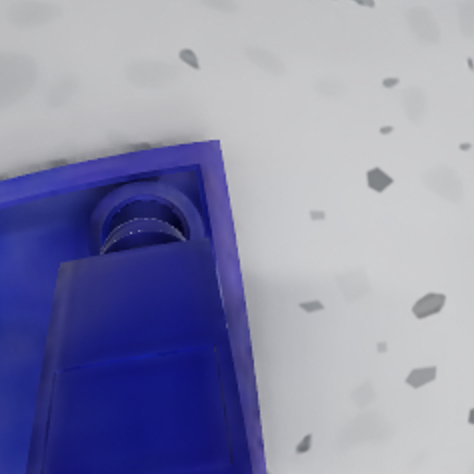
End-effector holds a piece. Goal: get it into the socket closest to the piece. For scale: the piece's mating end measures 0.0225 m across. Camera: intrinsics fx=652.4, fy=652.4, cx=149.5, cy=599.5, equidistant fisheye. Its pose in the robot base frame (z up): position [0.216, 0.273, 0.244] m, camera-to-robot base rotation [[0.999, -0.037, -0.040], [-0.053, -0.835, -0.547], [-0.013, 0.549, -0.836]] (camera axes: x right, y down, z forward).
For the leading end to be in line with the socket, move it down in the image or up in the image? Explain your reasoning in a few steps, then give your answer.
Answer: Leading end at (145, 254), socket at (145, 236)
Gap along the axis ≈ 27.9 mm
Pushed straight in, it lands at (147, 249)
Its miss has a component of 12.3 px down in the image
Scale that way ≈ 3.42 px/mm
Offset = 12.3 / 3.42 = 3.6 mm
Answer: Up
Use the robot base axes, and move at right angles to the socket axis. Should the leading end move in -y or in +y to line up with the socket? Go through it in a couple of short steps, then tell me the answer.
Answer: Move right ≈ -0.5 mm, along [1.00, -0.05, 0.00]
Move down in the image ≈ -3.6 mm, along [-0.05, -1.00, 0.00]
y: -0.5 × -0.05 + -3.6 × -1.0 = 3.6 mm
Answer: +y
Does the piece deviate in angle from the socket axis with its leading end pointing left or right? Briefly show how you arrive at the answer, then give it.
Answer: Leading end at (145, 254)
50 mm back along its center line: (149, 380)
If it were straight, that would be at (139, 268)
The difference has a component of 9.0 px right
At about 5.77 px/mm, that's 9.0 / 5.77 = 1.6 mm
Its tail end leans asin(1.6 / 50) = 2° that way, so its leading end points left
Answer: Left
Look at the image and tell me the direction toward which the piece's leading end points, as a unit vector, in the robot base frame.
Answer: [-0.01, 0.42, -0.91]
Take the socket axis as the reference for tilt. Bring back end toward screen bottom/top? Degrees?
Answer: Toward screen top, 25°
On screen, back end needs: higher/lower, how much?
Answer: Higher, 25°
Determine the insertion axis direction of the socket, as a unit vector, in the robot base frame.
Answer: [0.00, 0.00, -1.00]
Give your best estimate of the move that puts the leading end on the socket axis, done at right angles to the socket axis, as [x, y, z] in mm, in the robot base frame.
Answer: [-0.3, 3.6, 0.0]
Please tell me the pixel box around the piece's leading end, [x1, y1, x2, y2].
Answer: [101, 216, 188, 289]
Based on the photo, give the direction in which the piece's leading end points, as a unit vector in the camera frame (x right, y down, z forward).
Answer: [-0.02, -0.85, 0.53]
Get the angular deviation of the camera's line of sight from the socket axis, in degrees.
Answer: 2
